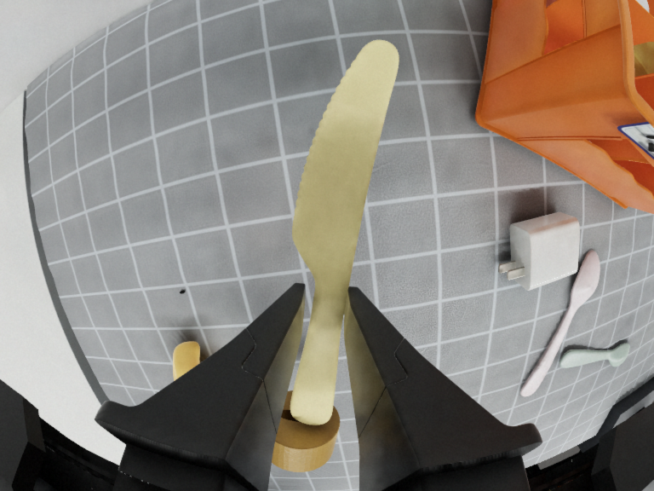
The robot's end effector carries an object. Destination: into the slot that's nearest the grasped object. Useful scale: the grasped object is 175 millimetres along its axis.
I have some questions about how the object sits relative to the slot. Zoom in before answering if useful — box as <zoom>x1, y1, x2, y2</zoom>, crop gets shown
<zoom>220, 310, 400, 490</zoom>
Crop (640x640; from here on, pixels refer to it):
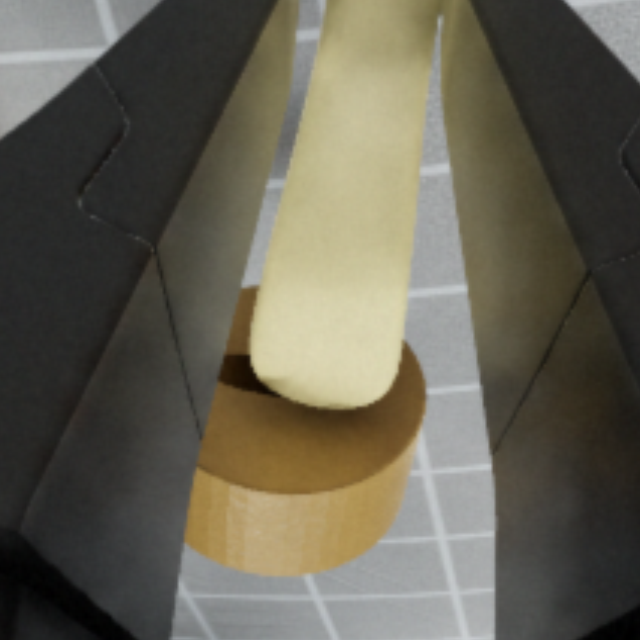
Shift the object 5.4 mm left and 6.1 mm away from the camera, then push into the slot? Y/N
No. Swing the object's back end 8° away from the camera, pivoting on its leading end. Then make that move, and slide it straight in.
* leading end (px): (316, 400)
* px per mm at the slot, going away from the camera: 4.4
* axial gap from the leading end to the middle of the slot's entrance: 2.7 mm
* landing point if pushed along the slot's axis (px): (315, 410)
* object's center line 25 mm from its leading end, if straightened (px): (331, 294)
